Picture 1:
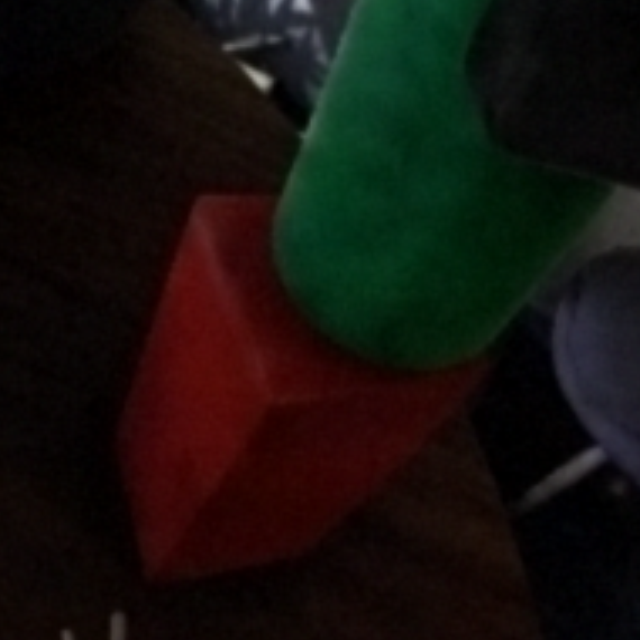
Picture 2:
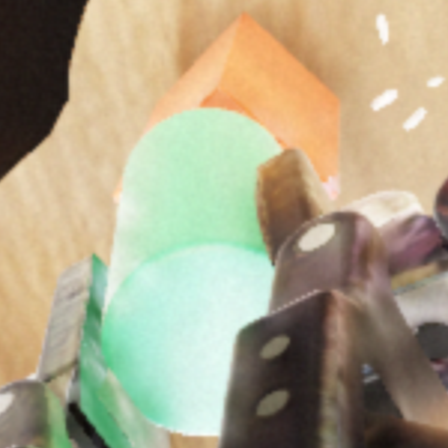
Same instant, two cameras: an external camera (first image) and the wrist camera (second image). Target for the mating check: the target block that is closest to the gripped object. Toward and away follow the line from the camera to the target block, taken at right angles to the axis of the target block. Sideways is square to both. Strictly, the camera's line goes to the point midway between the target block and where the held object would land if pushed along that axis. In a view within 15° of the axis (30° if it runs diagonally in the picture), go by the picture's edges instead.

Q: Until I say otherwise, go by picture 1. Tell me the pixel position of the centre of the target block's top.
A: (345, 281)
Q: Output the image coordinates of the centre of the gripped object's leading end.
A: (392, 260)
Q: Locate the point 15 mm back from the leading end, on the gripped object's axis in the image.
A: (445, 167)
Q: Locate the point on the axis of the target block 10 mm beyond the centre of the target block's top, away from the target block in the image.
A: (381, 219)
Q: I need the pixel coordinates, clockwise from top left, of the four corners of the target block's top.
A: (194, 192), (394, 192), (496, 369), (271, 406)
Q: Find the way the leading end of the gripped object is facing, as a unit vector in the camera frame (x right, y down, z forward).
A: [-0.15, 0.67, 0.72]
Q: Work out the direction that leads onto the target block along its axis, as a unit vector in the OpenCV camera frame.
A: [-0.24, 0.72, 0.65]
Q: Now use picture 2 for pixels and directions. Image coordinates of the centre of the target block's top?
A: (224, 196)
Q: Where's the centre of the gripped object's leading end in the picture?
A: (206, 185)
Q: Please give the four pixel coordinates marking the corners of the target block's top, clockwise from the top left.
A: (219, 84), (340, 195), (228, 302), (109, 197)
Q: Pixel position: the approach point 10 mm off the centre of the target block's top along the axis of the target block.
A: (219, 216)
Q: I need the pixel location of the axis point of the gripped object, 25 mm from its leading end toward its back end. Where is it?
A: (210, 243)
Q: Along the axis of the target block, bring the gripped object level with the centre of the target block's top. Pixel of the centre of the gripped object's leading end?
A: (208, 178)
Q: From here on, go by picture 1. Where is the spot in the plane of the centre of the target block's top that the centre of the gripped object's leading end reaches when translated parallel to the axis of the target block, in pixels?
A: (378, 283)
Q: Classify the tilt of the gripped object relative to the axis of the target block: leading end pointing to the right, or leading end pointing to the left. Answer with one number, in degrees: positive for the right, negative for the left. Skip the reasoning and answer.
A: 1.4
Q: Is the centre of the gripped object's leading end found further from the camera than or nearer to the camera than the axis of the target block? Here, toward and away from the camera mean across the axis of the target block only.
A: further
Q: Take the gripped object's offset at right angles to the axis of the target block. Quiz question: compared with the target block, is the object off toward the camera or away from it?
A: Away from it
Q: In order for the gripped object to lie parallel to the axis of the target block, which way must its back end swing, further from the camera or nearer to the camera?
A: further
